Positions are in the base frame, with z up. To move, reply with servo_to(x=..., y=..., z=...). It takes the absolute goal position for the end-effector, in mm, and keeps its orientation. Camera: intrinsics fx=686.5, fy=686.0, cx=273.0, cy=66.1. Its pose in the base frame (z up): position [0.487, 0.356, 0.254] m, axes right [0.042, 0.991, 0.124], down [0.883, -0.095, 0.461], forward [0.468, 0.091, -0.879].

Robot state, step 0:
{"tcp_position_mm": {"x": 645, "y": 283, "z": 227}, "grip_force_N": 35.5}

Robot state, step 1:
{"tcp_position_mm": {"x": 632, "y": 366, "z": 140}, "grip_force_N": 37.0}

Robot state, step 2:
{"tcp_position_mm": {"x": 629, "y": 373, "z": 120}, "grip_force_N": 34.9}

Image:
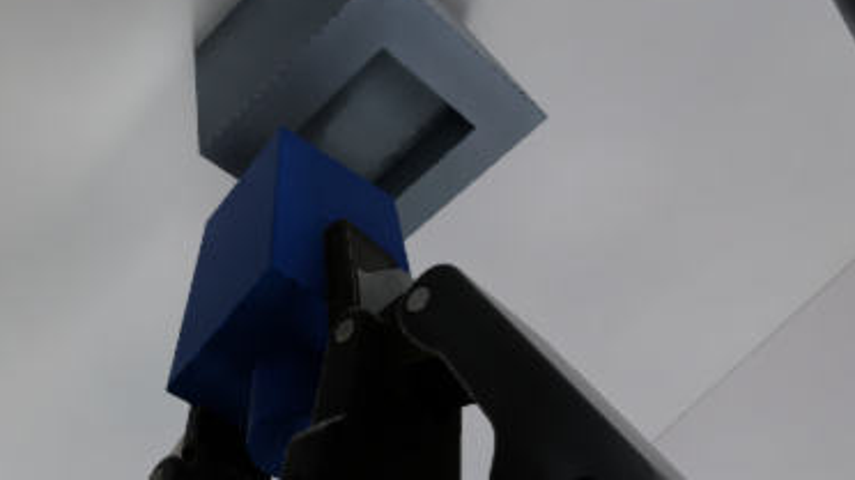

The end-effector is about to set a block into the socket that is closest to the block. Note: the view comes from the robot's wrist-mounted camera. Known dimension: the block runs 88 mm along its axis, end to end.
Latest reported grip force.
34.9 N
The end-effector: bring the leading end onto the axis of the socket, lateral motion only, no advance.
servo_to(x=620, y=406, z=120)
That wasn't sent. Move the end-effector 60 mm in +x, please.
servo_to(x=689, y=373, z=120)
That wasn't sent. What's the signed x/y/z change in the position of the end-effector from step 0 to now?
{"x": -16, "y": 90, "z": -107}
